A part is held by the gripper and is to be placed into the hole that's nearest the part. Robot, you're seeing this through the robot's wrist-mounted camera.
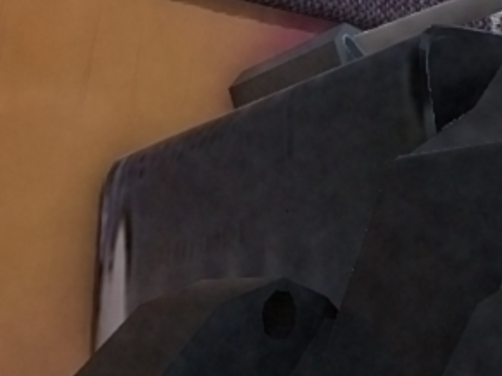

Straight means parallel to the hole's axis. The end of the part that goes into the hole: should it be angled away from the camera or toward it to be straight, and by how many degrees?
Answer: Toward the camera, 4°
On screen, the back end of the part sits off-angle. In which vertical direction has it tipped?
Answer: Down
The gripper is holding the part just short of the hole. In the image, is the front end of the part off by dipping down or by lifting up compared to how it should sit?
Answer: up
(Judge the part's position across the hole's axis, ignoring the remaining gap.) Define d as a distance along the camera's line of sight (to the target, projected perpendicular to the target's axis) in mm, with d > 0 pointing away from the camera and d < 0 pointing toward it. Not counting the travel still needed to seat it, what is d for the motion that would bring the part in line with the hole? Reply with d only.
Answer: 1.8
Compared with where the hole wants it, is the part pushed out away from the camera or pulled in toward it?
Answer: Pulled in
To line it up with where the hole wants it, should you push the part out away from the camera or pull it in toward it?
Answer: Push out
